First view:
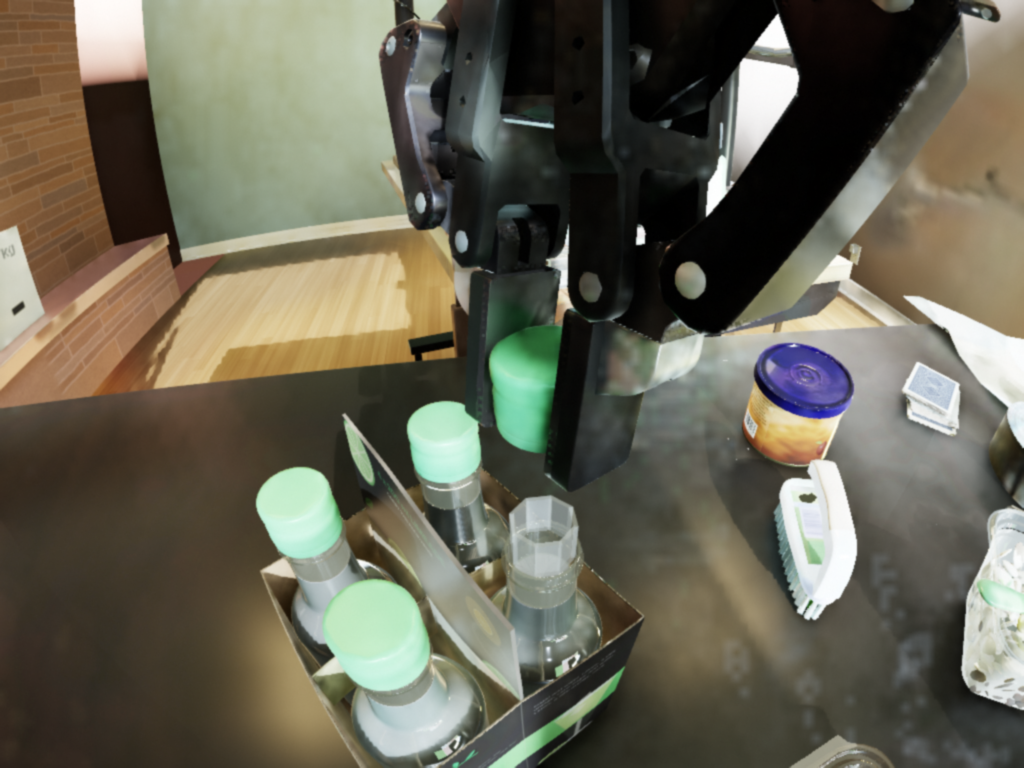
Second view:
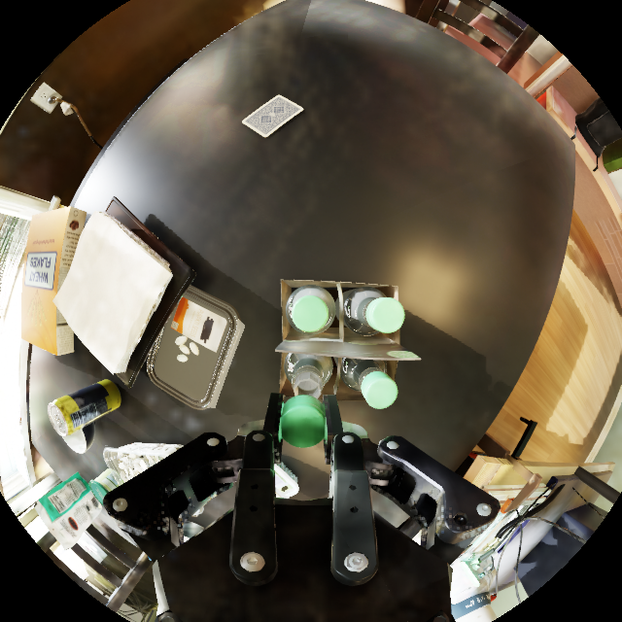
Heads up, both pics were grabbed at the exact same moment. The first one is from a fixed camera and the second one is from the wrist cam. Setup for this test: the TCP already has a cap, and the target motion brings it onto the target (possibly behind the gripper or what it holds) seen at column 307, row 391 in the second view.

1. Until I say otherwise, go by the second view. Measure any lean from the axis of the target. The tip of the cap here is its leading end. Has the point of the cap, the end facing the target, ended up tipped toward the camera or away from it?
Away from it
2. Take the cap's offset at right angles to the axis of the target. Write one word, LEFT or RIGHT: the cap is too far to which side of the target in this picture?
LEFT
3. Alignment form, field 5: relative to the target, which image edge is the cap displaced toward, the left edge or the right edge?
Left edge
